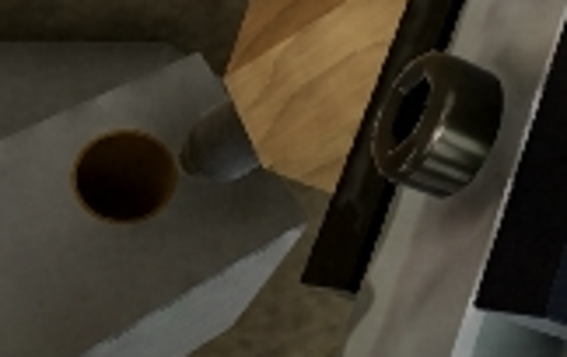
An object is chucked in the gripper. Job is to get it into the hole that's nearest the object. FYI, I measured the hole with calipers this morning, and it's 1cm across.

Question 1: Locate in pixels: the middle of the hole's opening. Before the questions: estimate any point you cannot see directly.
[125, 175]
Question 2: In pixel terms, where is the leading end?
[196, 158]
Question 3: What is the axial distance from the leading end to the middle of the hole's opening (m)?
0.0024 m
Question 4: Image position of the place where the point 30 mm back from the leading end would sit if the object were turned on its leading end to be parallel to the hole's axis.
[288, 14]
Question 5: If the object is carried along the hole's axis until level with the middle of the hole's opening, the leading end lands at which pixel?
[190, 168]
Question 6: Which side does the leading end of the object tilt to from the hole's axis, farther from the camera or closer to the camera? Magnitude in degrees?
farther, 7°
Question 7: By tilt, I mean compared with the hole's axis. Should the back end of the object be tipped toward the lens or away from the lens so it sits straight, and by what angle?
Away from the lens, 7°
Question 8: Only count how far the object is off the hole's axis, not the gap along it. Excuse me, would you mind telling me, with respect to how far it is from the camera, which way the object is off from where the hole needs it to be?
Too far from the camera
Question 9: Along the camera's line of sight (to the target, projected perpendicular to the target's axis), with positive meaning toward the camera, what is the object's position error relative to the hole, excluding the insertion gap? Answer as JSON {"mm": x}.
{"mm": -4.0}
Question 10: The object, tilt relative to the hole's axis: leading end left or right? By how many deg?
left, 14°
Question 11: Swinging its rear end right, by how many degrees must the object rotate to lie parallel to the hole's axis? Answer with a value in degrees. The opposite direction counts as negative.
-14
